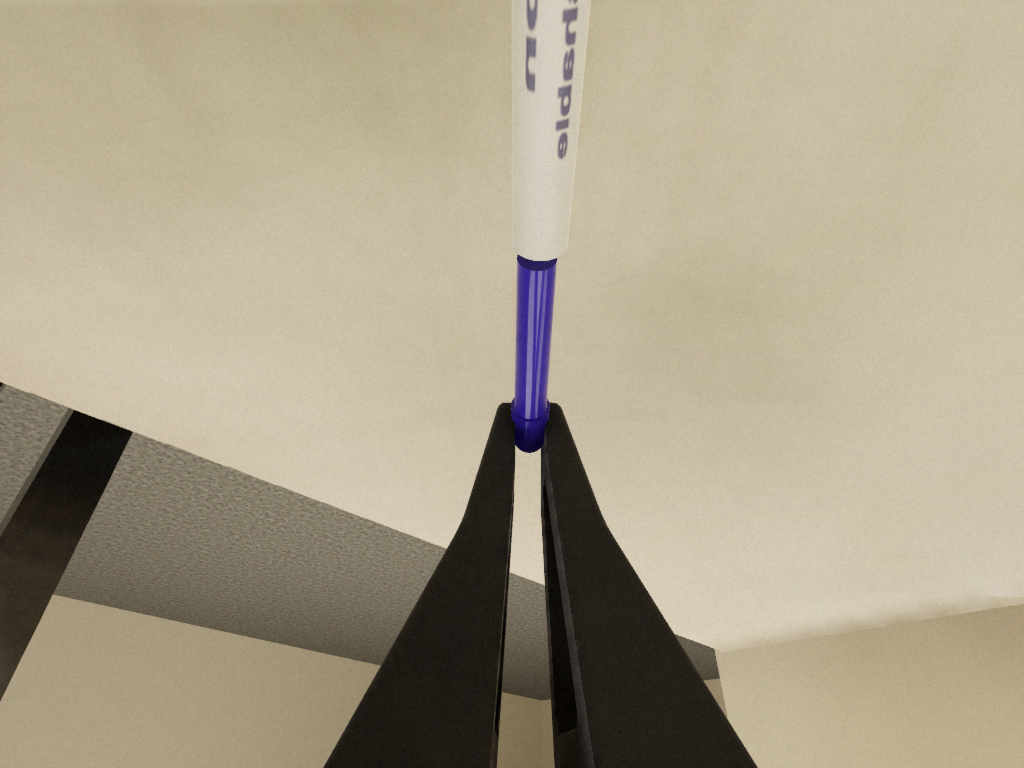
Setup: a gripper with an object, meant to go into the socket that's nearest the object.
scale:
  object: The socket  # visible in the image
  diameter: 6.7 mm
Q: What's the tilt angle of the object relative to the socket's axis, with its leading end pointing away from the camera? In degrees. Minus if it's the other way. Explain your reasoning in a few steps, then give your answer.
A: Leading end at (537, 258)
30 mm back along its center line: (531, 385)
If it were straight, that would be at (531, 382)
The difference has a component of 3.3 px towards the camera
At about 4.15 px/mm, that's 3.3 / 4.15 = 0.8 mm
Its rear end leans asin(0.8 / 30) = 2° that way, so its leading end points away from the camera
So: 2
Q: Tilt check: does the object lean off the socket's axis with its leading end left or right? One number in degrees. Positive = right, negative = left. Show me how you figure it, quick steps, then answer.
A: Leading end at (537, 258)
30 mm back along its center line: (531, 385)
If it were straight, that would be at (531, 382)
The difference has a component of 0.3 px left
At about 5.26 px/mm, that's 0.3 / 5.26 = 0.1 mm
Its rear end leans asin(0.1 / 30) = 0° that way
So: 0
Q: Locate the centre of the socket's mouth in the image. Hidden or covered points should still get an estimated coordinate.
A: (539, 242)
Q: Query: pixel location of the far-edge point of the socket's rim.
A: (540, 228)
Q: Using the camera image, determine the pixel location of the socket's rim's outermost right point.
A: (563, 243)
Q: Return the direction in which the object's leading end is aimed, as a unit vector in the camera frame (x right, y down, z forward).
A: [0.00, -0.63, -0.77]
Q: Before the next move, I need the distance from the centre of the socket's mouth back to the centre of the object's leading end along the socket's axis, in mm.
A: 2.3 mm
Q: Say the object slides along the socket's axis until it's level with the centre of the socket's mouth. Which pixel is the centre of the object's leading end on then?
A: (537, 245)
